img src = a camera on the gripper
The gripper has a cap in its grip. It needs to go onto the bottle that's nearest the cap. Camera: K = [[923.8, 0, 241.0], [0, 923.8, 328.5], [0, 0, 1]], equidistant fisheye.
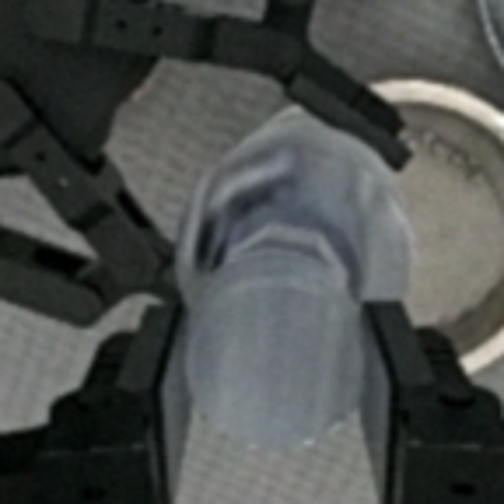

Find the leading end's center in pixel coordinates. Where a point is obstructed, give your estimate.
[273, 333]
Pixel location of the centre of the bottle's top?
[279, 302]
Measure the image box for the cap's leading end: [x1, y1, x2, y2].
[187, 250, 360, 411]
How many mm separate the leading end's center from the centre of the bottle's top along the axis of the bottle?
11.2 mm
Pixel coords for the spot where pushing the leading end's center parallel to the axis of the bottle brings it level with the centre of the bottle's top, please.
[279, 315]
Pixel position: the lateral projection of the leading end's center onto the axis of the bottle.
[273, 319]
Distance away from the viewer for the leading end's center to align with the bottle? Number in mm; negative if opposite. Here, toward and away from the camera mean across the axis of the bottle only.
-2.4
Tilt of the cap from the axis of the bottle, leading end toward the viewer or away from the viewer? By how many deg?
Toward, 1°
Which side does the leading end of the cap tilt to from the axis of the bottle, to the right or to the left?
Left
